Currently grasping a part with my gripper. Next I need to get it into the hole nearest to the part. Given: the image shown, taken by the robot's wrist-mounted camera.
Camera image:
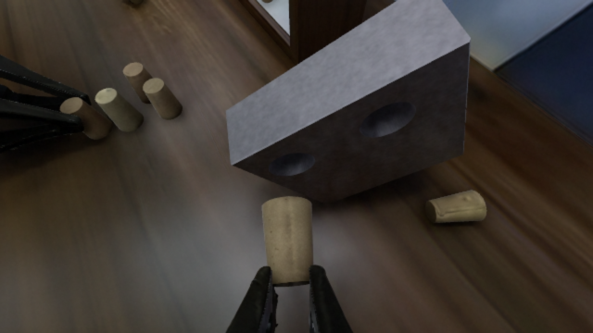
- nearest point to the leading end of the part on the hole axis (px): (300, 204)
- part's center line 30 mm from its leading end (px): (291, 283)
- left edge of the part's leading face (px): (261, 208)
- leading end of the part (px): (286, 206)
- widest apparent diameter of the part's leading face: 50 px
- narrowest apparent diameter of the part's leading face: 18 px
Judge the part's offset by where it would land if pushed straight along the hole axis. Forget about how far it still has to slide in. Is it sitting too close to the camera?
Yes
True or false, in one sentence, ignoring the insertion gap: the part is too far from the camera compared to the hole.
False, it is not too far from the camera.
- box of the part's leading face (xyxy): [261, 196, 311, 214]
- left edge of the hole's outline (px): (268, 170)
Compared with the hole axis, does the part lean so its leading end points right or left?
right
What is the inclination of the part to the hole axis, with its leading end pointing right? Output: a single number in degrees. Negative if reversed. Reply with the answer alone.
7
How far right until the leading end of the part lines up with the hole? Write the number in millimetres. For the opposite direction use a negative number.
5.8
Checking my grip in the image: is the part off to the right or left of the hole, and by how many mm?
Left, 5.8 mm
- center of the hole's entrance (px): (291, 165)
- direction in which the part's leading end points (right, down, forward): [-0.08, -0.86, 0.50]
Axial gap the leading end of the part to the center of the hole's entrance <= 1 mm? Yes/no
no
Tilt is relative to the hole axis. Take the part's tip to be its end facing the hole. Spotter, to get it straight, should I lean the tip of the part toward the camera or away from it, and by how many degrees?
Toward the camera, 4°
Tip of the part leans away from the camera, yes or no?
Yes
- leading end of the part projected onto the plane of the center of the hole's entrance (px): (279, 165)
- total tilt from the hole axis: 7°
